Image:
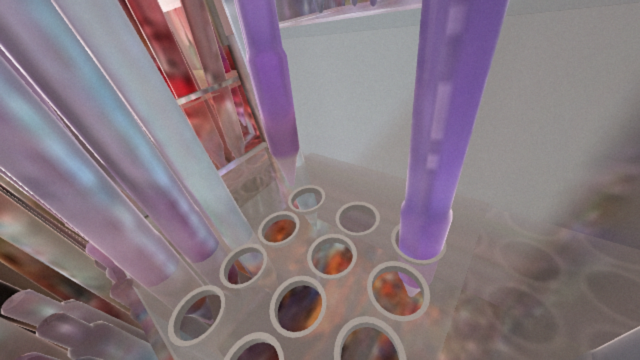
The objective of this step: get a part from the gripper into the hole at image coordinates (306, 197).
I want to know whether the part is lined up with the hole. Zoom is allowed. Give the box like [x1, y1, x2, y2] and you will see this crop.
[250, 90, 380, 220]
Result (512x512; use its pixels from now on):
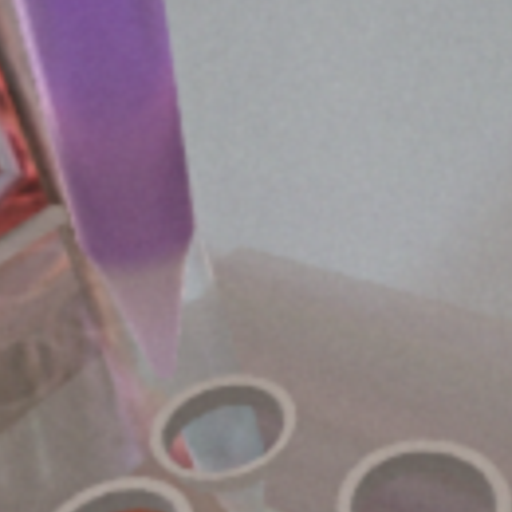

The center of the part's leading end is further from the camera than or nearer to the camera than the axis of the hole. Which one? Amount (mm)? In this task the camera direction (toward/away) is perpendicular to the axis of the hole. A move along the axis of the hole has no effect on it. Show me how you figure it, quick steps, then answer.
Lower end at [166, 380], hole at [222, 424]
Gap along the axis ≈ 0.9 mm
Pushed straight in, it lands at [168, 387]
Its miss has a component of 51.2 px further from the camera
Scale that way ≈ 6.74 px/mm
Offset = 51.2 / 6.74 = 7.6 mm
=> Further, 7.6 mm

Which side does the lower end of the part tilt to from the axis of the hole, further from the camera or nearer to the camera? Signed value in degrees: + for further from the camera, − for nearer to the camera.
-4

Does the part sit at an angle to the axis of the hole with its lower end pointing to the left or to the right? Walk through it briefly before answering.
Lower end at [166, 380]
30 mm back along its center line: [104, 73]
If it were straight, that would be at [72, 87]
The difference has a component of 35.1 px to the right
At about 12.91 px/mm, that's 35.1 / 12.91 = 2.7 mm
Its top leans asin(2.7 / 30) = 5° that way, so its lower end points to the left
=> Left
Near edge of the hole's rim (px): [236, 466]
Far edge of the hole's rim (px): [210, 386]
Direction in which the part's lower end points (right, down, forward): [0.10, 0.83, 0.55]
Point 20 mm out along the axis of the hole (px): [170, 240]
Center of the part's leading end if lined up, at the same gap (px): [220, 417]
